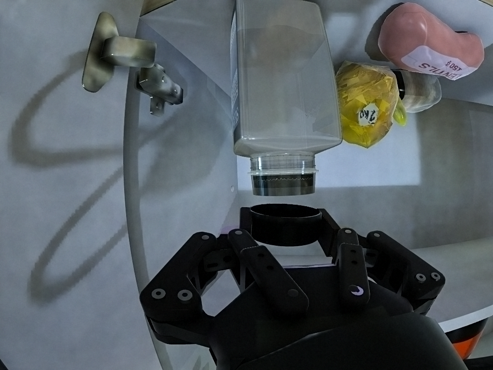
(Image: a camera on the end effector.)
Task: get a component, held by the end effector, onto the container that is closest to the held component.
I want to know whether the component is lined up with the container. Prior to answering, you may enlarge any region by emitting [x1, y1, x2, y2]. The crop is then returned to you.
[220, 180, 350, 310]
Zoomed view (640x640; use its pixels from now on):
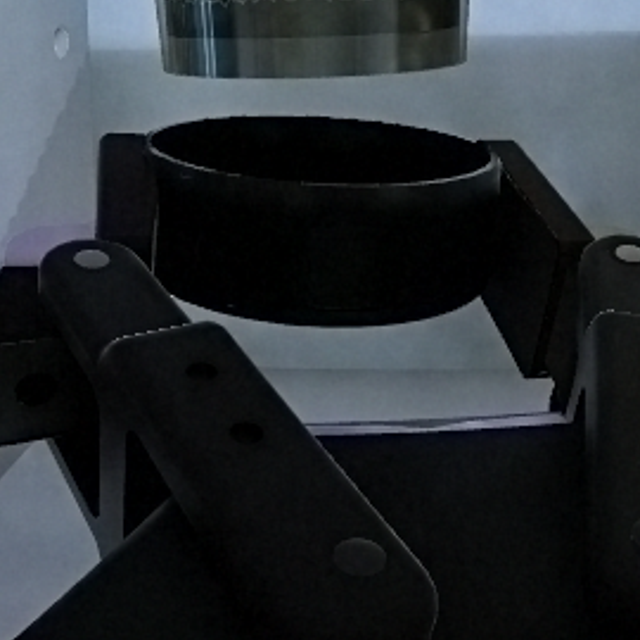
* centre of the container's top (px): (314, 64)
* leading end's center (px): (321, 145)
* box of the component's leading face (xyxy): [140, 114, 501, 187]
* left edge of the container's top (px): (162, 69)
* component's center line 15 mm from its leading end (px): (314, 241)
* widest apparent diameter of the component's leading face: 362 px
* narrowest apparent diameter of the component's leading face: 70 px
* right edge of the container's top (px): (466, 59)
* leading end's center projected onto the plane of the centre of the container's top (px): (319, 70)
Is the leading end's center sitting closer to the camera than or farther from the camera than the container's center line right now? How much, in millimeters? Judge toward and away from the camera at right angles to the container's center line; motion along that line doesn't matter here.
Unclear from this view: somewhere between 22 mm closer and 2 mm closer. I'd look again from closer, or from another side.
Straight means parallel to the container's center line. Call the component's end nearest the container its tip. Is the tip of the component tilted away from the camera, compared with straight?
No
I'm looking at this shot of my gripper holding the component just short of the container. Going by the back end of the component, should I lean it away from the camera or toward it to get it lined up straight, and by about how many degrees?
Toward the camera, 2°
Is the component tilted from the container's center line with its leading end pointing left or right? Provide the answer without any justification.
right
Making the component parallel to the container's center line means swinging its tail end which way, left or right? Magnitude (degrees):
right, 5°
